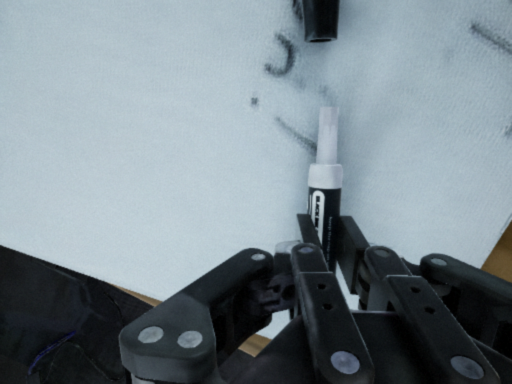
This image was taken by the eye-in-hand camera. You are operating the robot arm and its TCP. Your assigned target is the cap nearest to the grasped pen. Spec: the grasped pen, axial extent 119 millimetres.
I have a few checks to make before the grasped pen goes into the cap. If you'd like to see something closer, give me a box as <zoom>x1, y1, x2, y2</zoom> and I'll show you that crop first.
<zoom>190, 20, 400, 230</zoom>
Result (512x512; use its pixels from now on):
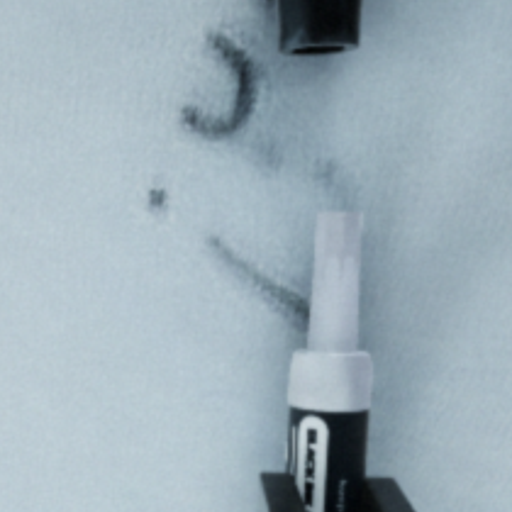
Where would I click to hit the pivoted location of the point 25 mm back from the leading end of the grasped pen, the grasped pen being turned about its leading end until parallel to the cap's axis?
[337, 338]
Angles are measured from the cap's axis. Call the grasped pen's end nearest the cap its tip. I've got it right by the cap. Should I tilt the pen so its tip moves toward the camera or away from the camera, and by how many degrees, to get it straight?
Tip toward the camera, 6°
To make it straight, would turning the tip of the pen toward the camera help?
Yes
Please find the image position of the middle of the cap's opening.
[318, 49]
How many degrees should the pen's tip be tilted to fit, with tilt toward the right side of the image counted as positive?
-2°
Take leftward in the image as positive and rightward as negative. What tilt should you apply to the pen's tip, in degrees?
2°
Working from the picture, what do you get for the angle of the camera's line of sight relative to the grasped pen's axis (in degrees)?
86
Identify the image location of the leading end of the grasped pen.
[339, 213]
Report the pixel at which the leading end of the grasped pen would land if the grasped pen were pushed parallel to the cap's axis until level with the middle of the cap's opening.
[343, 46]
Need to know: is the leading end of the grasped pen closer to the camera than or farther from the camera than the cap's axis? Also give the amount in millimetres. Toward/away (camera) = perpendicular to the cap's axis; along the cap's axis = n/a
Can't tell exactly from this view: somewhere between 12.0 mm closer and 1.0 mm farther. I'd look again from closer, or from another side.
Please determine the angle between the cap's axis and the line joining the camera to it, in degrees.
82
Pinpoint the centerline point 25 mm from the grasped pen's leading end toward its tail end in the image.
[332, 339]
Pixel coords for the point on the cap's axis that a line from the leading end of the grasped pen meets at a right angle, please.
[316, 213]
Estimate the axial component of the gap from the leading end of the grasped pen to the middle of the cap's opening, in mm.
30.3
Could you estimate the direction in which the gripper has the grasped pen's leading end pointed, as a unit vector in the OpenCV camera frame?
[0.02, -0.98, -0.18]
